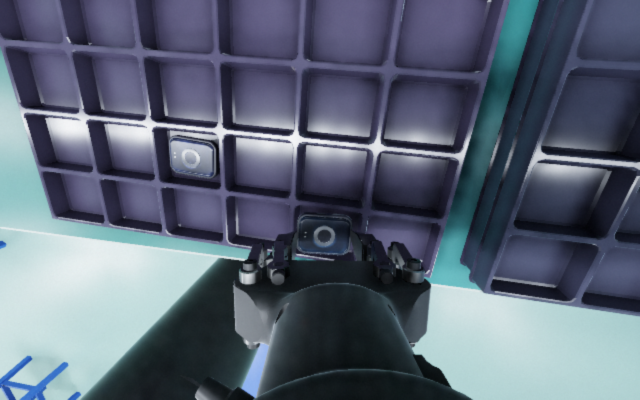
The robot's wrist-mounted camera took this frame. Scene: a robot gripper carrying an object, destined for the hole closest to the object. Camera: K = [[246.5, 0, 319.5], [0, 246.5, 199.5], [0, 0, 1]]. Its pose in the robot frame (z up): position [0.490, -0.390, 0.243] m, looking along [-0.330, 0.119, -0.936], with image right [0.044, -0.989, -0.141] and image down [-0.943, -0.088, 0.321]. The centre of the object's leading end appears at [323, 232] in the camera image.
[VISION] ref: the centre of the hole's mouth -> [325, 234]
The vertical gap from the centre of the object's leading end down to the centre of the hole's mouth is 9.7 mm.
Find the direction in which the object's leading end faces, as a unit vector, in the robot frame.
[-0.12, 0.16, -0.98]

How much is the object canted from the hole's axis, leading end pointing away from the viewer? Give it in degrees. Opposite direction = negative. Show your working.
Leading end at [323, 232]
10 mm back along its center line: [324, 235]
If it were straight, that would be at [322, 237]
The difference has a component of 1.4 px toward the viewer
At about 0.97 px/mm, that's 1.4 / 0.97 = 1.4 mm
Its tail end leans asin(1.4 / 10) = 8° that way, so its leading end points away from the viewer
So: 8

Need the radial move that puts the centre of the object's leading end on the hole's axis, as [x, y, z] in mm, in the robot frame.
[-7.4, -1.1, 0.0]

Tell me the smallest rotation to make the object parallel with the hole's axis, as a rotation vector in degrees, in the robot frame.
[-9, -7, 0]

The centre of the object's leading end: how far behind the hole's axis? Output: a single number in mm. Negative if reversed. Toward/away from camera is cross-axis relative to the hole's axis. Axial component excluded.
-7.1

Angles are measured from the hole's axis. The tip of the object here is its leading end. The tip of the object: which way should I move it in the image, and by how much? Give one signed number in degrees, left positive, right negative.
-8°

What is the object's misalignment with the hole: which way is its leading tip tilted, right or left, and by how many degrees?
Left, 8 degrees

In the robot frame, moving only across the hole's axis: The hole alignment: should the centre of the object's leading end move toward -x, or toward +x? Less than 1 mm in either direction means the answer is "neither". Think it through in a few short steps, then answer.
Move to the right ≈ 2.5 mm, along [-0.19, -0.98, 0.00]
Move away from the viewer ≈ 7.1 mm, along [-0.98, 0.19, 0.00]
x: 2.5 × -0.19 + 7.1 × -0.98 = -7.4 mm
So: -x

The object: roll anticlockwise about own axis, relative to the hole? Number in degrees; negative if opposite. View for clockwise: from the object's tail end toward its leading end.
1
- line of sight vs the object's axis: 20°
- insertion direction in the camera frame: [0.14, -0.32, 0.94]
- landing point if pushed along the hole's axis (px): [325, 227]
